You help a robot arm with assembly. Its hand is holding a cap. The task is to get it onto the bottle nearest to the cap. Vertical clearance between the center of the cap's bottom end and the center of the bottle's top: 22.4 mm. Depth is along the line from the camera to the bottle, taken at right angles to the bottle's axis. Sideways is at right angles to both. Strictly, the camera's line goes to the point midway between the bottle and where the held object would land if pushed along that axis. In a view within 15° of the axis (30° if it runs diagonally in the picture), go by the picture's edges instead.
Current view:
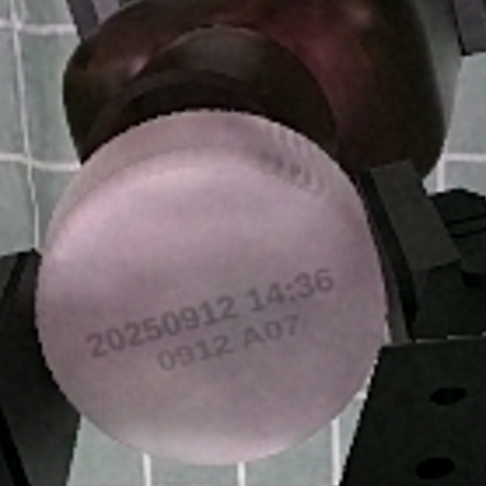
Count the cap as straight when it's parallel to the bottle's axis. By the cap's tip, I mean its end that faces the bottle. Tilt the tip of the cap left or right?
Right
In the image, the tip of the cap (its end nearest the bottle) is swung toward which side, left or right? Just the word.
left
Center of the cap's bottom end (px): [210, 268]
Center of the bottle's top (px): [197, 189]
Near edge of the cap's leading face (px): [292, 128]
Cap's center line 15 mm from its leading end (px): [212, 323]
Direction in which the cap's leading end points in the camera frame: [-0.05, -0.49, 0.87]
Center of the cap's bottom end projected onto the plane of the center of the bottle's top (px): [246, 204]
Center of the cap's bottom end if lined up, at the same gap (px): [155, 252]
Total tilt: 14°
